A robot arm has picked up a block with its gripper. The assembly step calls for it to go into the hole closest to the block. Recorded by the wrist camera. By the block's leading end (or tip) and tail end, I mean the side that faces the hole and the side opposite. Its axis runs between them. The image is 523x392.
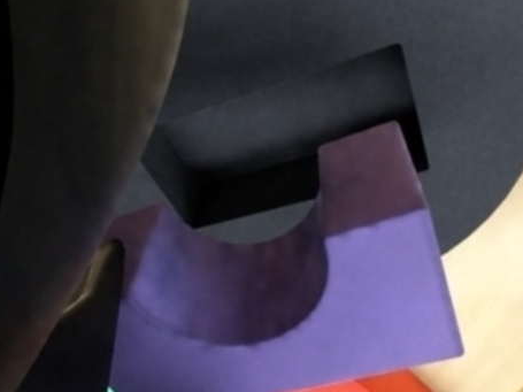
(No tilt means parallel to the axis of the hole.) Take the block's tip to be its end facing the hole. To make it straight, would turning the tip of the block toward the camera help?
Yes
